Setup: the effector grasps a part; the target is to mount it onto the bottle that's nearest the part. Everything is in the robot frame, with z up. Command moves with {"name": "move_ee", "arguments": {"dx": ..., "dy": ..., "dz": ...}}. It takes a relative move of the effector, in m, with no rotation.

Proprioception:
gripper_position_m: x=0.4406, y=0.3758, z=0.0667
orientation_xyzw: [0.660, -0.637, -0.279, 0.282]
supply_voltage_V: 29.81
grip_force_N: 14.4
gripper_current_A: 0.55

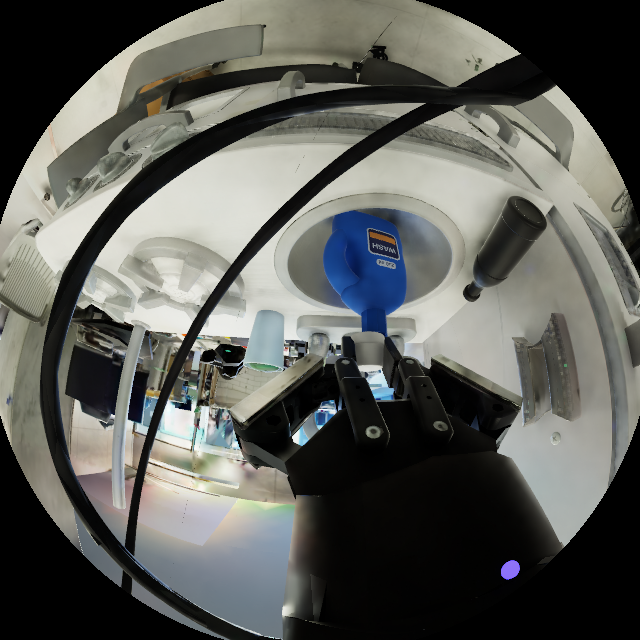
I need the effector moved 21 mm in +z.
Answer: {"name": "move_ee", "arguments": {"dx": 0.0000, "dy": 0.0000, "dz": 0.0210}}
